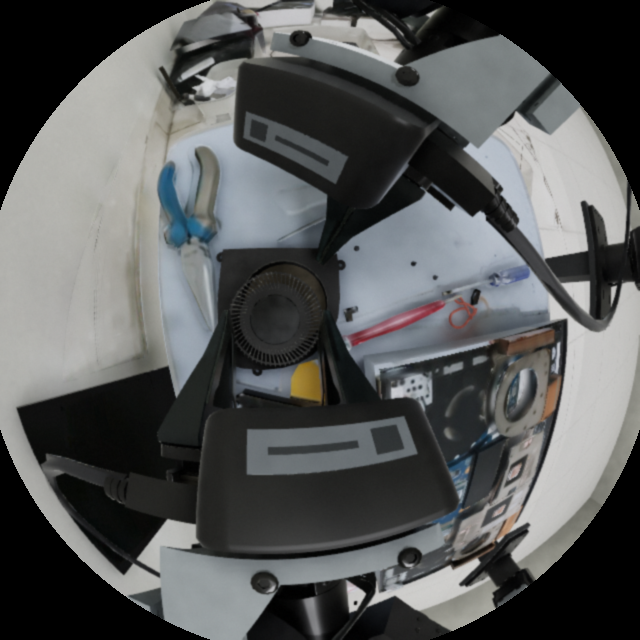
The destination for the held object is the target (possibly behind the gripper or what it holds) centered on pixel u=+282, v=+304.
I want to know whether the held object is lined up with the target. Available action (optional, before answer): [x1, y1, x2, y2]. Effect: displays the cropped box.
[180, 230, 380, 430]
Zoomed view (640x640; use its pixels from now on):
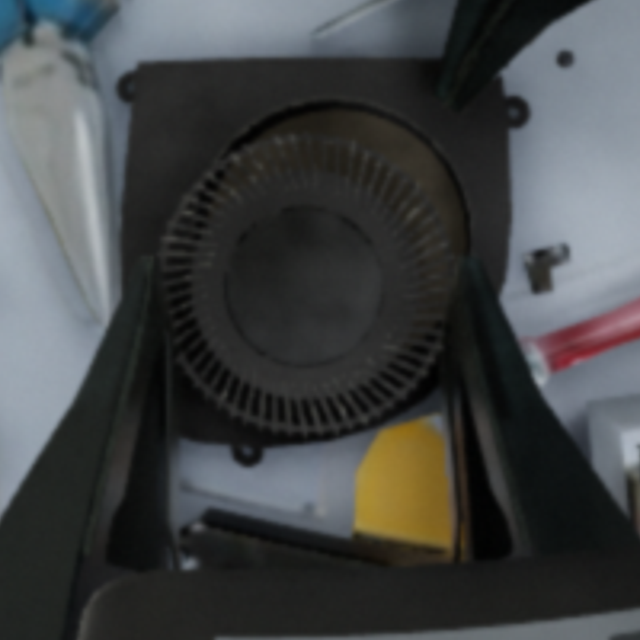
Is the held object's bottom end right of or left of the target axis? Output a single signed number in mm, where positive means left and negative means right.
3.5
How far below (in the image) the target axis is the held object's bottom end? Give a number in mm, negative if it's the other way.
9.2
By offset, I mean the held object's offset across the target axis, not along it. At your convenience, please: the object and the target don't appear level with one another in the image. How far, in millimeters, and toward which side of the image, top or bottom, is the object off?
Toward the bottom, 9.2 mm
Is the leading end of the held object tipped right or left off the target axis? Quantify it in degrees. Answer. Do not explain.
left, 6.2°
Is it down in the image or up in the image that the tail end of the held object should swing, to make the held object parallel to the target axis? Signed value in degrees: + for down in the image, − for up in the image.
-2.3
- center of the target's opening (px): [329, 239]
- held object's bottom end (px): [305, 285]
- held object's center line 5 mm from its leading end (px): [304, 287]
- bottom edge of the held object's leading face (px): [308, 431]
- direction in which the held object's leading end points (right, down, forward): [-0.15, -0.09, 0.98]
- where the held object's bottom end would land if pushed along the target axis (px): [313, 282]
